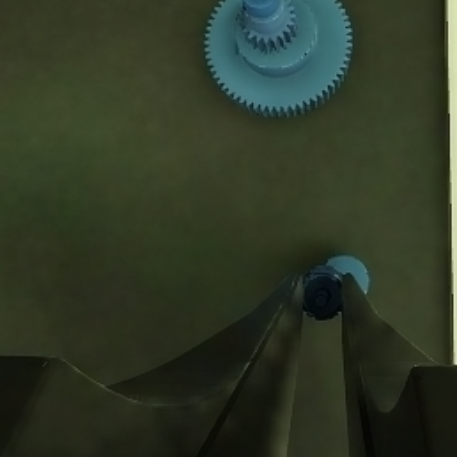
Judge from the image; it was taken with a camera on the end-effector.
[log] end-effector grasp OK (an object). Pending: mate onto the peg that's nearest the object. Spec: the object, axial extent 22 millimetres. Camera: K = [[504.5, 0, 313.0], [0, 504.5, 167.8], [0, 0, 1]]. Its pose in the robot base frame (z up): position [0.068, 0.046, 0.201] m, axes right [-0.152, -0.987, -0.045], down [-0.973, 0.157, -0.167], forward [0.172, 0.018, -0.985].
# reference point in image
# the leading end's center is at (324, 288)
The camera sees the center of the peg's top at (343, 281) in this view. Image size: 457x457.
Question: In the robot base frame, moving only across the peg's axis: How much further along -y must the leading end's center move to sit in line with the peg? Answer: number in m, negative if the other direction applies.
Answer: 0.0061
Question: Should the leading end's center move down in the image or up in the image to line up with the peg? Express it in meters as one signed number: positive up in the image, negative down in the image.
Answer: 0.0022
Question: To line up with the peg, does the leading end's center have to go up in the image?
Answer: yes
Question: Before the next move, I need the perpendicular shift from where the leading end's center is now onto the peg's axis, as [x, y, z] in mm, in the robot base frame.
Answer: [1.3, -6.1, 0.0]
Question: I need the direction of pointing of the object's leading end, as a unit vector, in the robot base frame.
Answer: [0.07, -0.03, -1.00]
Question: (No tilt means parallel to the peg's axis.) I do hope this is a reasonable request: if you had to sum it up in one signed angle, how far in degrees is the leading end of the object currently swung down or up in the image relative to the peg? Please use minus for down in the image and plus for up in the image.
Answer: +4°
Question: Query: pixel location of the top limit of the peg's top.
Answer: (343, 254)
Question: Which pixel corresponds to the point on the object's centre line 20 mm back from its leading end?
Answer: (321, 299)
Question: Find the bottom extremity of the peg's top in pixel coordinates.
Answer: (343, 307)
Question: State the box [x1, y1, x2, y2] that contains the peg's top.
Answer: [317, 255, 369, 307]
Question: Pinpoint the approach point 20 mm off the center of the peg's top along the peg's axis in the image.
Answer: (344, 285)
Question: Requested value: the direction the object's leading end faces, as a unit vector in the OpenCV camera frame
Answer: [0.06, 0.09, 0.99]
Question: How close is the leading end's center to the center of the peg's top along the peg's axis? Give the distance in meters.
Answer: Can't tell exactly from nearly end-on: roughly 0.0000 to 0.0060 m. A side view would settle it.
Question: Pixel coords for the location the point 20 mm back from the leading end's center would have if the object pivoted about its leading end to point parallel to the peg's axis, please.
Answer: (322, 293)
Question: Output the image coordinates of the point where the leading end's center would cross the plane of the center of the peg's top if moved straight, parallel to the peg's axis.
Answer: (324, 288)
